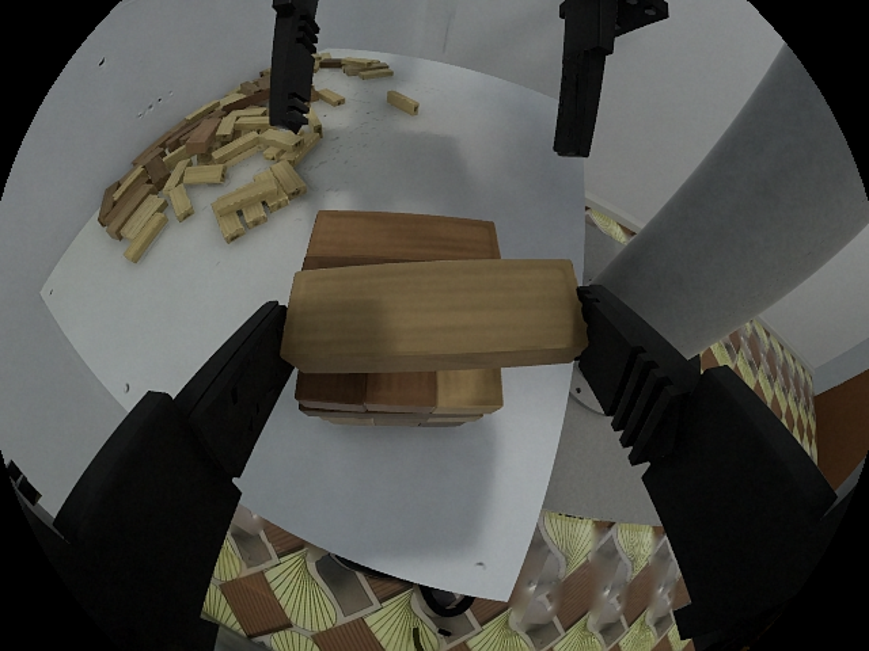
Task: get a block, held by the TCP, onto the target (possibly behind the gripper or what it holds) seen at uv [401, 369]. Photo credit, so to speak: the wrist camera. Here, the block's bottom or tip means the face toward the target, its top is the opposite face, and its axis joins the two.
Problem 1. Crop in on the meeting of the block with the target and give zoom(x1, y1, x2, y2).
zoom(170, 140, 650, 620)
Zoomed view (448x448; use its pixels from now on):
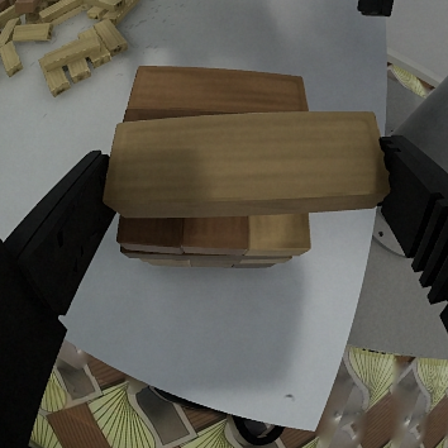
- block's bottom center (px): (247, 175)
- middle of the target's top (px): (215, 214)
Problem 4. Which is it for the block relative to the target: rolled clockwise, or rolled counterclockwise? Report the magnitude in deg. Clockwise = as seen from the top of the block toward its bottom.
counterclockwise, 0.9 deg
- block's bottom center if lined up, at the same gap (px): (220, 184)
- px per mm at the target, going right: 3.0
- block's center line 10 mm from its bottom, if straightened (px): (253, 157)
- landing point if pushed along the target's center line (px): (236, 207)
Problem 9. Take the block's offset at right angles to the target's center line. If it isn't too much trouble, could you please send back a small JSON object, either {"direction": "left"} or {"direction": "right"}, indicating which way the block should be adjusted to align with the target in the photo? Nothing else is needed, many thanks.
{"direction": "left"}
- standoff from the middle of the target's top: 0.0248 m
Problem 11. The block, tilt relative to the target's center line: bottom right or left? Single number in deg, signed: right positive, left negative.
9.7
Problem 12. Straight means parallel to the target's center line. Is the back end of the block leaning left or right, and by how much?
Left, 9.7°
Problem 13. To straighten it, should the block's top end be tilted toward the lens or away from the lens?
Away from the lens, 4.1 degrees.
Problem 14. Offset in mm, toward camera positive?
-4.3 mm
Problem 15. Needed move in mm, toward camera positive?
4.3 mm
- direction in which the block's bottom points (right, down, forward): [0.04, 0.41, 0.91]
